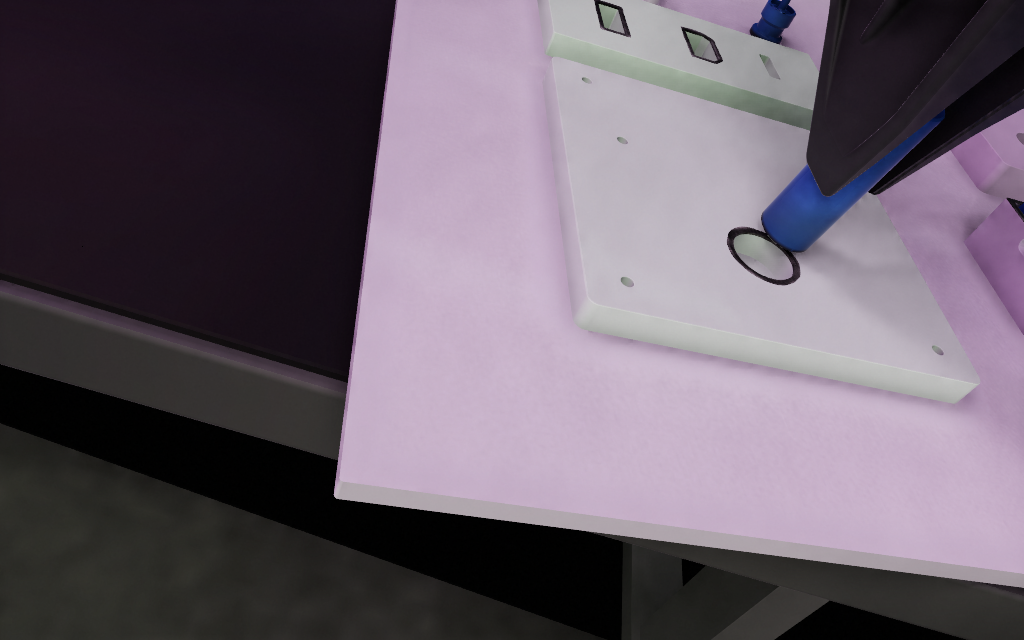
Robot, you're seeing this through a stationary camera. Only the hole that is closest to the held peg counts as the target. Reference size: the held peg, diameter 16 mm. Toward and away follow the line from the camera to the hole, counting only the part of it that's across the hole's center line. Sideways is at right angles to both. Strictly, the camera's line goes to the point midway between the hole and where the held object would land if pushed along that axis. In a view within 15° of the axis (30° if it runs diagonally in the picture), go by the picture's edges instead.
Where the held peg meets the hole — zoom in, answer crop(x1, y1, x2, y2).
crop(690, 140, 870, 320)
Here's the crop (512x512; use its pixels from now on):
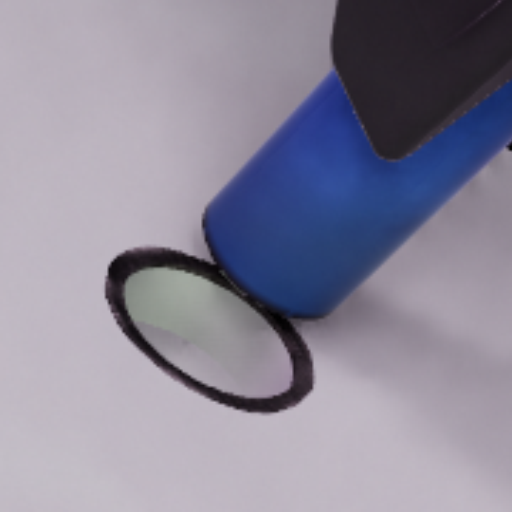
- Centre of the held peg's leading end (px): [269, 258]
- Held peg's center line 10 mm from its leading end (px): [334, 191]

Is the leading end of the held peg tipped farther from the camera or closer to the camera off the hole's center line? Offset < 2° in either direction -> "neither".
Farther

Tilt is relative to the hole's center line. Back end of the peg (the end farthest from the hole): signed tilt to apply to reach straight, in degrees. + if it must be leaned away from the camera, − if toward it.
5°
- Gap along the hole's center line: 2.4 mm
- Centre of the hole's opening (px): [210, 328]

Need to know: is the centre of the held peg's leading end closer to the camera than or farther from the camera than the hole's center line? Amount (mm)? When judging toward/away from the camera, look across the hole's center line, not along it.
13.1 mm farther

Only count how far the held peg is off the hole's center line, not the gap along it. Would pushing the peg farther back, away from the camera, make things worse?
Yes

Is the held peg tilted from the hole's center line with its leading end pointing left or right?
Left
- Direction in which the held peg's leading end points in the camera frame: [-0.35, 0.54, 0.76]
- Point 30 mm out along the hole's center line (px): [398, 78]
